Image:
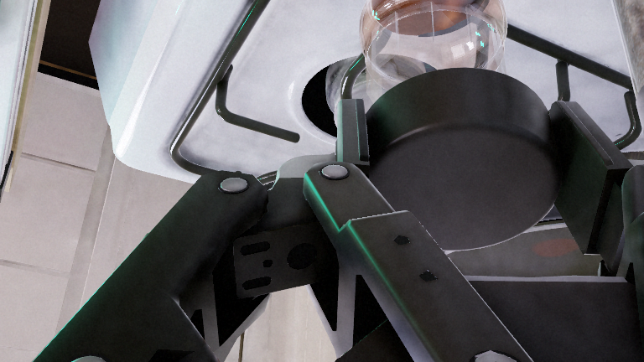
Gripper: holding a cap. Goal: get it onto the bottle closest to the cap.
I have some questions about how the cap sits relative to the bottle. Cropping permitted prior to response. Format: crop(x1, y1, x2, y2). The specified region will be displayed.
crop(330, 0, 620, 290)
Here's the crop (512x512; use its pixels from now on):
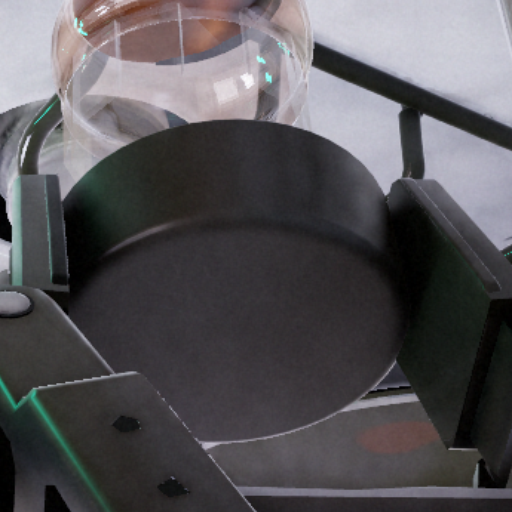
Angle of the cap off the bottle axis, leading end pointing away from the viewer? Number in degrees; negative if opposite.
11
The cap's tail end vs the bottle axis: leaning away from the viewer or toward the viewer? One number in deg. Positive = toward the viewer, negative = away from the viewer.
11
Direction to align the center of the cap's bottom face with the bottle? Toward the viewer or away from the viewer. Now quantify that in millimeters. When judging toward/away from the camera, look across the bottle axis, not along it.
20.3 mm away
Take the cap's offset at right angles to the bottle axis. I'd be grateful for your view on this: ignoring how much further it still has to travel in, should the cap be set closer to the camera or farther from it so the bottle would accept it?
farther
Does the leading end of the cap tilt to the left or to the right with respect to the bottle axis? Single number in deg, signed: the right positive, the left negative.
-1
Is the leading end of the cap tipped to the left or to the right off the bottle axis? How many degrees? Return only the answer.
1 degree left
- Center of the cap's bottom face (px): x=215, y=248
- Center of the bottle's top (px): x=186, y=153
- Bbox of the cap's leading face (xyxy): [47, 116, 390, 354]
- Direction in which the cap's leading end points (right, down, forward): [0.05, -0.75, 0.66]
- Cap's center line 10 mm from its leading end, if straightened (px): x=220, y=306
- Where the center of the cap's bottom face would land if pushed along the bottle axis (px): x=201, y=75
